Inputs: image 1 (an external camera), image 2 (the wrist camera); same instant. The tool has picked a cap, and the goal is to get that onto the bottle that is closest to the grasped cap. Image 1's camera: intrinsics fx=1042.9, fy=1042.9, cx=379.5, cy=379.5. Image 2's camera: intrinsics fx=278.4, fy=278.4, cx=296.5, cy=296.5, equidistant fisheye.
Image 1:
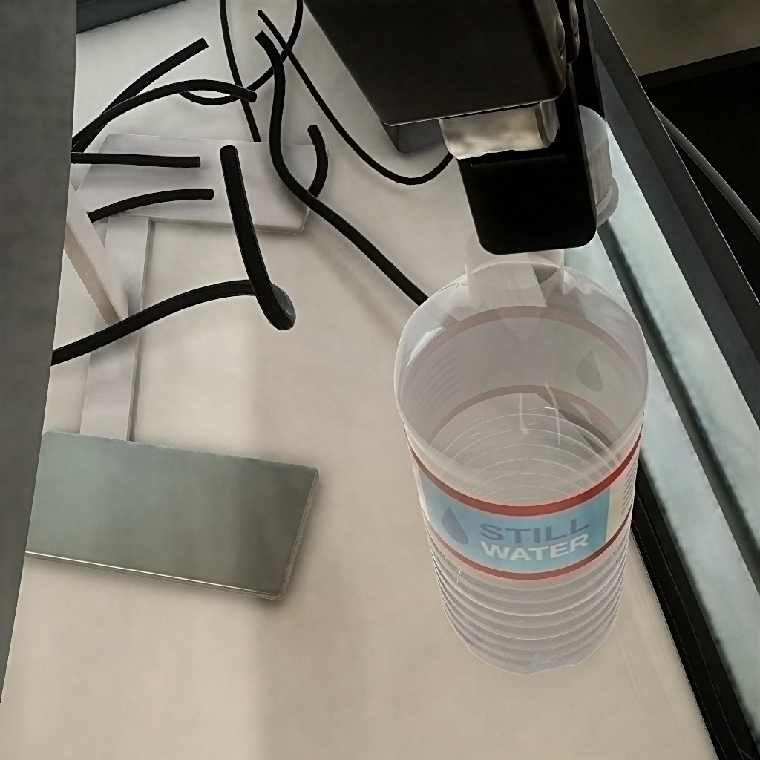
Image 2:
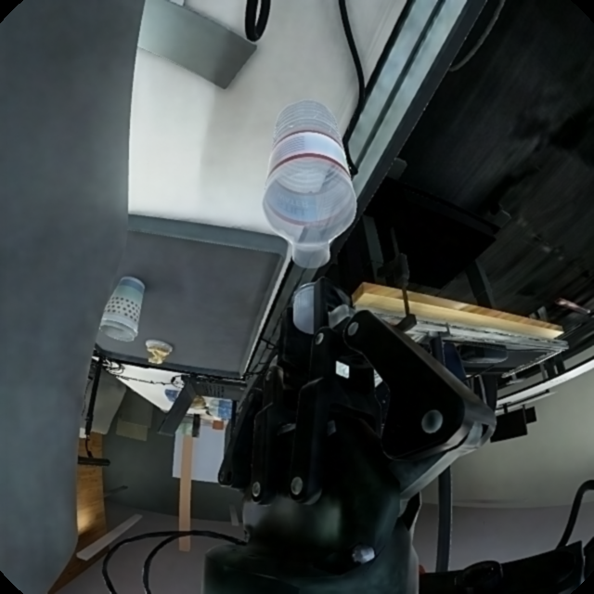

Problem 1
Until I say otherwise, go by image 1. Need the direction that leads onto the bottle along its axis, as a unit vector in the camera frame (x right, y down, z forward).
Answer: [0.14, 0.57, 0.81]
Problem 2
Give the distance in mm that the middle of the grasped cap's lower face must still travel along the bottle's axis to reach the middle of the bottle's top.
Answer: 35 mm
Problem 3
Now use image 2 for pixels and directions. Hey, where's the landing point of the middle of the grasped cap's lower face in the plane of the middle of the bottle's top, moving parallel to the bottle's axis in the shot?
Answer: [314, 253]
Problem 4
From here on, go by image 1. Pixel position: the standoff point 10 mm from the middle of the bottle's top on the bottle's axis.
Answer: [514, 257]
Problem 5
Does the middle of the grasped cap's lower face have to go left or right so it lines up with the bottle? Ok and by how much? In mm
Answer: 8 mm left
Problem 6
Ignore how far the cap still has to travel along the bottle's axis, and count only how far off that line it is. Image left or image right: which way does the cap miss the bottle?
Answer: Image right
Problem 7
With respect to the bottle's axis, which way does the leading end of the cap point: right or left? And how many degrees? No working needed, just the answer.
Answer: 7° right
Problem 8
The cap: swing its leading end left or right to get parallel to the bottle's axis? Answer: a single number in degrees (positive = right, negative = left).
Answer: -7
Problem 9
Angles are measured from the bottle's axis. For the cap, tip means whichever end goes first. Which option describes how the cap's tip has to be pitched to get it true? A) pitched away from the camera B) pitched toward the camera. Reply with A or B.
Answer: A
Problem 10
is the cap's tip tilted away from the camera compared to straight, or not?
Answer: no
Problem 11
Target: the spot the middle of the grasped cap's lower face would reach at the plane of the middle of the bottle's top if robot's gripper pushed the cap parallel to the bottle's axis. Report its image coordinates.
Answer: [550, 312]
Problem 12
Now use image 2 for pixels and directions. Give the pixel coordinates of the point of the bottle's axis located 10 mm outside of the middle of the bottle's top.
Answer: [311, 254]
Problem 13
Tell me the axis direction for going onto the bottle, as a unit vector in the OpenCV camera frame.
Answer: [0.01, -0.86, 0.52]
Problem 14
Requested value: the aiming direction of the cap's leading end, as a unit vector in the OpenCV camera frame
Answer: [0.01, -0.71, 0.70]
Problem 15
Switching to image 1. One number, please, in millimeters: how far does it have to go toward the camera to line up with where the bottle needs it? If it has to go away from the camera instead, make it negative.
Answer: -8 mm
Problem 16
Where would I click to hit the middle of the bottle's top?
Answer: [515, 286]
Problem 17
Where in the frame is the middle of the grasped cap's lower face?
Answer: [549, 205]
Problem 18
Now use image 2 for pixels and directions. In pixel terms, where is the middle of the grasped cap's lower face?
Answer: [315, 299]
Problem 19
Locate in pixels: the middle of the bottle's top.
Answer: [310, 242]
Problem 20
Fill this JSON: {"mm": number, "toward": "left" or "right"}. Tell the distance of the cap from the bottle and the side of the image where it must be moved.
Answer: {"mm": 2, "toward": "left"}
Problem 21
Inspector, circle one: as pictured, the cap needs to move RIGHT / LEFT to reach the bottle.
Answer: Left
